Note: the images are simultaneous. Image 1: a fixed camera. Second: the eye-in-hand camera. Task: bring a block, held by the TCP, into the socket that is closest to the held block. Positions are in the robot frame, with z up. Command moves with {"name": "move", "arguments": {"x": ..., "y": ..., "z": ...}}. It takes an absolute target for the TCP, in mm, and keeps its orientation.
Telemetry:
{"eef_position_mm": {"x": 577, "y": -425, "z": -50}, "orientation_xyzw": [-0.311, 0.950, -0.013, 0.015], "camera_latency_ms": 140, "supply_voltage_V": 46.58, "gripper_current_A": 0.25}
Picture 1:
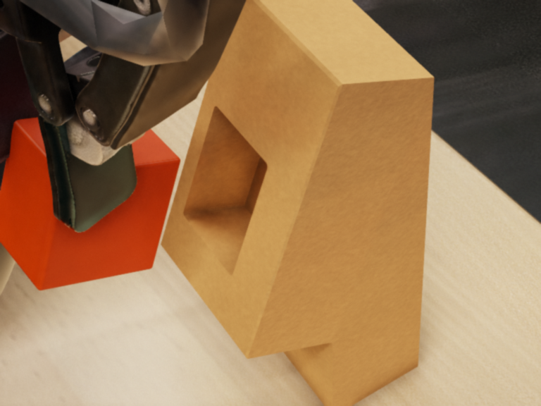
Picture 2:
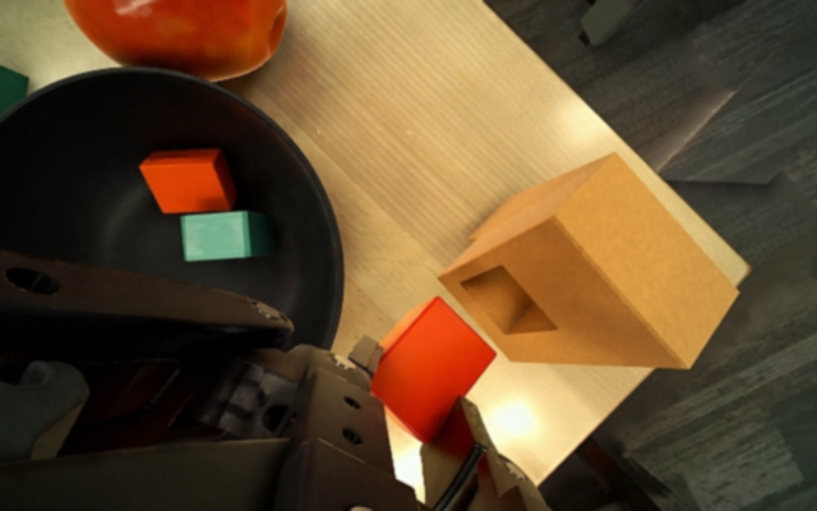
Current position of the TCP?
{"x": 577, "y": -425, "z": -50}
